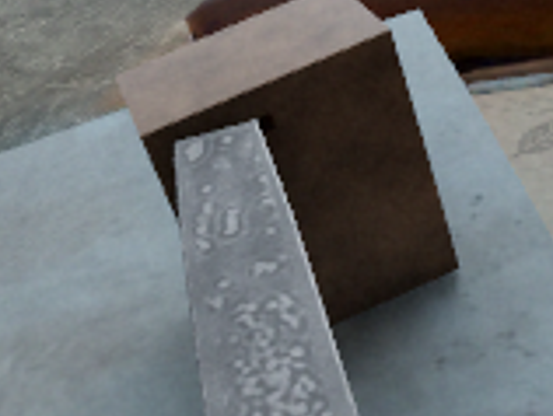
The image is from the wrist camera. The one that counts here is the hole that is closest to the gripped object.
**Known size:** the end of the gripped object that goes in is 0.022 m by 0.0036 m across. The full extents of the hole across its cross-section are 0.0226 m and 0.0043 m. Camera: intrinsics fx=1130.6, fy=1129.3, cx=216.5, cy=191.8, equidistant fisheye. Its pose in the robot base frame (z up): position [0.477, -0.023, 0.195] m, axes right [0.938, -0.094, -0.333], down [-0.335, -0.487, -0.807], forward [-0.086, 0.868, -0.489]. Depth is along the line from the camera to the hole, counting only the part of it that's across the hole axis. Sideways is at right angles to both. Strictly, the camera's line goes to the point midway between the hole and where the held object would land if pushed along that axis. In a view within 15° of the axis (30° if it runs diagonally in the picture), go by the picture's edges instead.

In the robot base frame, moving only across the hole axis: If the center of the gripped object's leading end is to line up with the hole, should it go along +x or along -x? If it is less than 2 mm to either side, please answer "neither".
+x
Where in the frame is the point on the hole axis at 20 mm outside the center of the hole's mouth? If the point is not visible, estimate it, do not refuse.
[251, 177]
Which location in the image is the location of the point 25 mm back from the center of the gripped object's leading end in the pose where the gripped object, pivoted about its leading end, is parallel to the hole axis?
[243, 184]
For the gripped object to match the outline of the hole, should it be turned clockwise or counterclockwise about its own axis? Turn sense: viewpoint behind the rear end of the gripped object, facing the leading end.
counterclockwise
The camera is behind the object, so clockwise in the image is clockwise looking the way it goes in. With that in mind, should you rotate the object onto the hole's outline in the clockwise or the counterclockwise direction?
Rotate it in the counterclockwise direction.
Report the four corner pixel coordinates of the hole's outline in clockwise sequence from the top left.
[180, 151], [271, 112], [277, 127], [186, 167]
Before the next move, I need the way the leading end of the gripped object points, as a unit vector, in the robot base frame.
[0.02, 0.96, 0.27]
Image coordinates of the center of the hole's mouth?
[228, 139]
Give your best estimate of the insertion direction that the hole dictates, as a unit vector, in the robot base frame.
[-0.14, 0.99, 0.00]
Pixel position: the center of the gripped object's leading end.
[215, 136]
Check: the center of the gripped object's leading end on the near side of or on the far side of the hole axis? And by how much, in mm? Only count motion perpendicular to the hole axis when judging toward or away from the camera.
4.3 mm to the near side
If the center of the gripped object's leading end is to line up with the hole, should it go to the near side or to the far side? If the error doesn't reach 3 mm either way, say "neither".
far side
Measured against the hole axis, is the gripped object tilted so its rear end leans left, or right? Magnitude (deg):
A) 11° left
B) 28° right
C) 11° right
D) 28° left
A
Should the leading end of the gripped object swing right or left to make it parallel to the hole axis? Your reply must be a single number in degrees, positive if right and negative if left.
-11
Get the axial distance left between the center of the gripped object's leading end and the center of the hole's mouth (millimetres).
3.4
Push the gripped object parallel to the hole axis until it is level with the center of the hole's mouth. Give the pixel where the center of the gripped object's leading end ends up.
[212, 130]
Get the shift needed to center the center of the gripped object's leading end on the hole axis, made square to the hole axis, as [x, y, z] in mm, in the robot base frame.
[2.7, 0.4, -3.9]
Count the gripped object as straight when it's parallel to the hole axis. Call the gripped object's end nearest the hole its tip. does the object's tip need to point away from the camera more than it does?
yes
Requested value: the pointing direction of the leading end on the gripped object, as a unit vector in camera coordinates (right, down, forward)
[-0.16, -0.69, 0.70]
